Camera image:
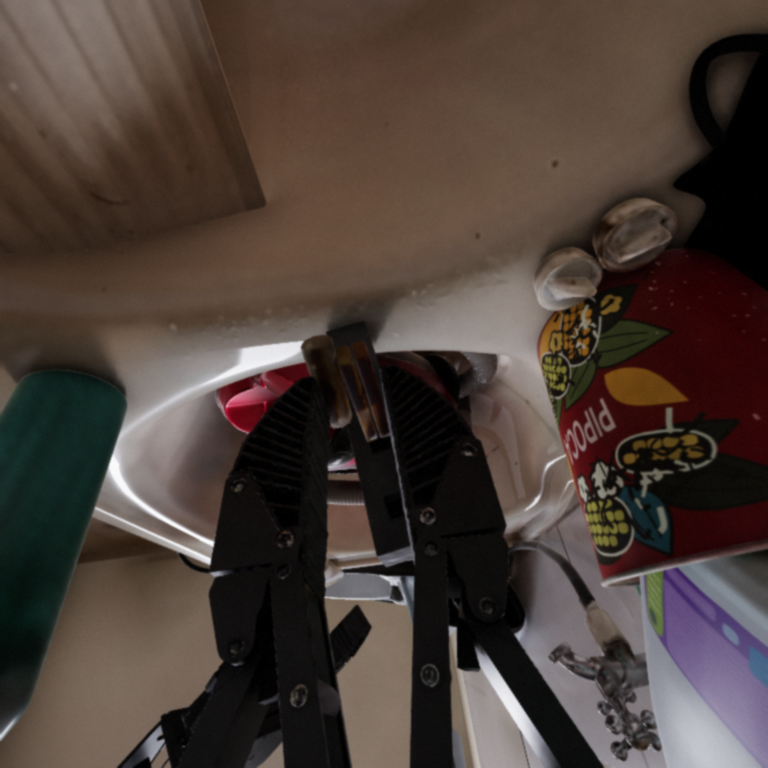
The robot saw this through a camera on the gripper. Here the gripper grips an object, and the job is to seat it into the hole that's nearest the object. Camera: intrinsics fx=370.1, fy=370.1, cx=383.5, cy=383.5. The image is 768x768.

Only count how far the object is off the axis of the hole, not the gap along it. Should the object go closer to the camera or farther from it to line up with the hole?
Farther
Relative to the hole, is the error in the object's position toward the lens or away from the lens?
Toward the lens
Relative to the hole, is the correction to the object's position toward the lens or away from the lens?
Away from the lens
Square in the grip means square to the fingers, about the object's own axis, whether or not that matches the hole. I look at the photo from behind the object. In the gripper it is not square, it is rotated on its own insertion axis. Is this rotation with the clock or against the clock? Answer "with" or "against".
against
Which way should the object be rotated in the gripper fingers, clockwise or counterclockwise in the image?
Clockwise
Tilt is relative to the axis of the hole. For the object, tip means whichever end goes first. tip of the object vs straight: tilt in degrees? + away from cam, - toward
-6°
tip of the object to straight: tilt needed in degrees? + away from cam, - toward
+6°
